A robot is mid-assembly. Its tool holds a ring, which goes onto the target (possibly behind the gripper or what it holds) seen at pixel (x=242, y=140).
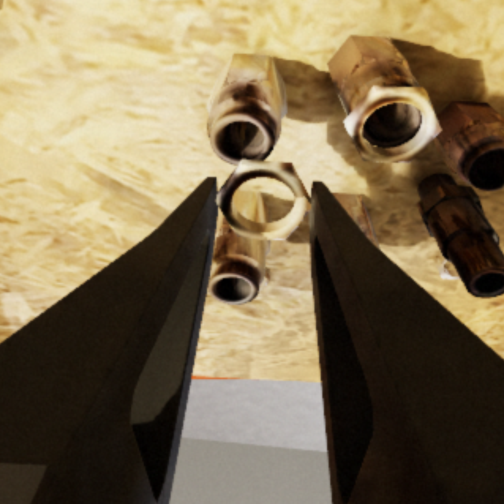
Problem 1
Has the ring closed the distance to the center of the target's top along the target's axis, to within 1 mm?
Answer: no
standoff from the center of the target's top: 13 mm
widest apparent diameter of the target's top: 66 px
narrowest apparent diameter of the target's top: 54 px
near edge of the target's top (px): (244, 111)
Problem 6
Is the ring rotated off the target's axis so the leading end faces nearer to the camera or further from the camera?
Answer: further
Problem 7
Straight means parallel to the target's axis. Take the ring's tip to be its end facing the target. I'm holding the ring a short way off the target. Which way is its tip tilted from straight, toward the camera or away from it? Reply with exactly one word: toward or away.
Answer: away
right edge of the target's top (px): (275, 143)
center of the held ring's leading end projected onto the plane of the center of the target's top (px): (265, 169)
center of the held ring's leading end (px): (264, 197)
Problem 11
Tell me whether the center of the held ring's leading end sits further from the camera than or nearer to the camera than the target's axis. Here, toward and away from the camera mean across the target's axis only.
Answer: further
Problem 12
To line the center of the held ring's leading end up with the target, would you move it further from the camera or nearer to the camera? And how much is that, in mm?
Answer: nearer, 11 mm
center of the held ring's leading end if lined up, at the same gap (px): (238, 165)
